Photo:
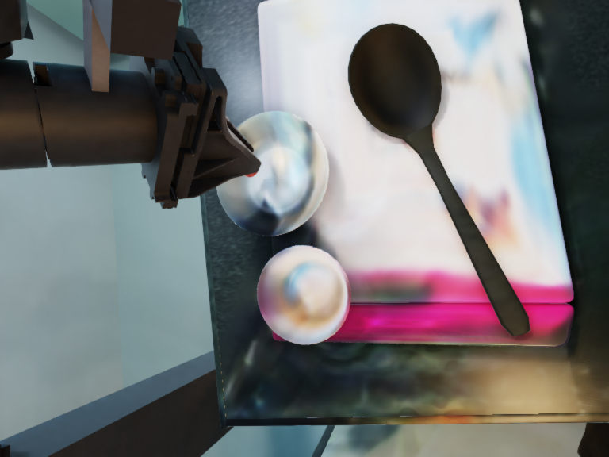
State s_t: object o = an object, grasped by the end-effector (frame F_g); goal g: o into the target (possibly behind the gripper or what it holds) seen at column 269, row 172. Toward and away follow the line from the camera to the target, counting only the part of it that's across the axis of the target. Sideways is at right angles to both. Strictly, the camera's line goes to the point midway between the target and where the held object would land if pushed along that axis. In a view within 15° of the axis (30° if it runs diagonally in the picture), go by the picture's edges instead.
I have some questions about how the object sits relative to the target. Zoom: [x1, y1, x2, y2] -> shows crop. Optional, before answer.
[120, 40, 360, 280]
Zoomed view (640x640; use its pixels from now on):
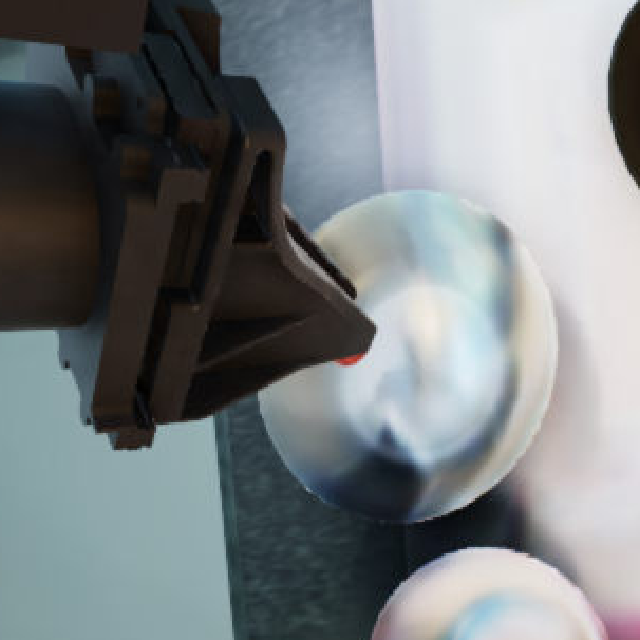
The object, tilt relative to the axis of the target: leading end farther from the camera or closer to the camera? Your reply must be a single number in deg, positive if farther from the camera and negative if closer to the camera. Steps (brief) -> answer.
If it were straight, the object would be seen about 30° from end-on
It's seen about 33° from end-on
Its back end leans 33 - 30 = 3° farther from the camera, so its leading end points closer to the camera
Final answer: -3
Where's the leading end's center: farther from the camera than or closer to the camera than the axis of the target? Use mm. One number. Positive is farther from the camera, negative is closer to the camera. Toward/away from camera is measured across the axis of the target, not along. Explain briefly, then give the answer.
Leading end at (348,337), target at (399,353)
Gap along the axis ≈ 3.1 mm
Pushed straight in, it lands at (351,339)
Its miss has a component of 47.9 px farther from the camera
Scale that way ≈ 2.56 px/mm
Offset = 47.9 / 2.56 = 18.7 mm
Final answer: +18.7
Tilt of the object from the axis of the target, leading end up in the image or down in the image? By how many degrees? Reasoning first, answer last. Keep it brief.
Leading end at (348,337)
10 mm back along its center line: (333,330)
If it were straight, that would be at (335,329)
The difference has a component of 2.0 px down in the image
At about 2.95 px/mm, that's 2.0 / 2.95 = 0.7 mm
Its back end leans asin(0.7 / 10) = 4° that way, so its leading end points up in the image
Final answer: 4° up
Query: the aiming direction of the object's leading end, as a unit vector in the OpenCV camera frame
[0.37, 0.06, 0.93]
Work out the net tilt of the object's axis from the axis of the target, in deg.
5
